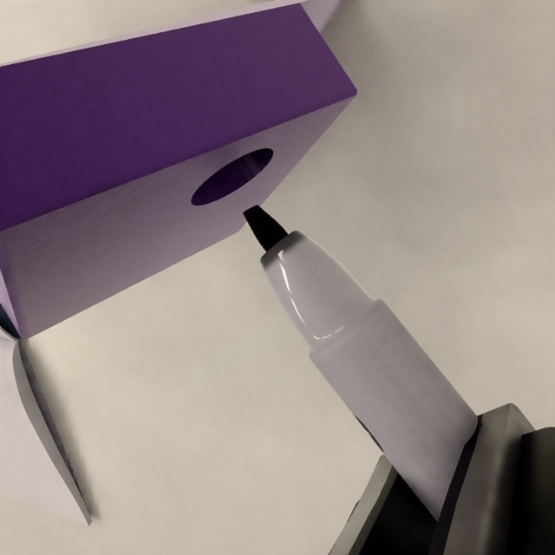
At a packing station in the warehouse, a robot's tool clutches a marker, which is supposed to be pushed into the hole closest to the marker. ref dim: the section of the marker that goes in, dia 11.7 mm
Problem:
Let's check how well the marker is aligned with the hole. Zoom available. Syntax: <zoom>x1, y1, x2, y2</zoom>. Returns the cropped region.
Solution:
<zoom>50, 60, 380, 390</zoom>
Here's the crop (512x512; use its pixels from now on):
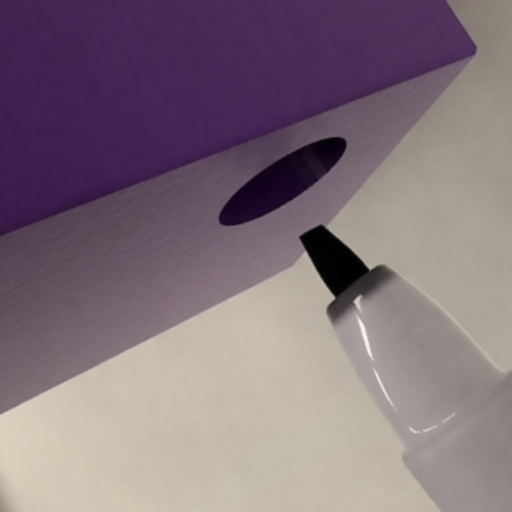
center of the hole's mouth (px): (283,183)
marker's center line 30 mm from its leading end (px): (473,435)
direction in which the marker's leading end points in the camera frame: [-0.62, -0.78, 0.02]
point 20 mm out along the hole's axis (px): (382,336)
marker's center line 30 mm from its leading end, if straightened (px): (451,452)
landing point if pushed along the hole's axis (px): (283,190)
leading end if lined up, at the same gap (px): (307,220)
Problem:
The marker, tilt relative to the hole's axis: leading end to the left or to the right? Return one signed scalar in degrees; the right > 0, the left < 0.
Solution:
-6
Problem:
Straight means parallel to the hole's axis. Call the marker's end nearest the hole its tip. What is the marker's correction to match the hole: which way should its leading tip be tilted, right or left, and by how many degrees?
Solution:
Right, 6 degrees
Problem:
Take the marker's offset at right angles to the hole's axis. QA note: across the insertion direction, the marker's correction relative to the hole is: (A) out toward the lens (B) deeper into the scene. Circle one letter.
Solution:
A
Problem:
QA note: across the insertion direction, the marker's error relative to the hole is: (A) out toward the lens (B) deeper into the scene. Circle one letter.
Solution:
B
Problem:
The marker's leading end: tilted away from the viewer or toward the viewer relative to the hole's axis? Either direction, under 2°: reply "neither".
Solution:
neither
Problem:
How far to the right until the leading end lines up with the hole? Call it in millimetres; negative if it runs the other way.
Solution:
+0.4
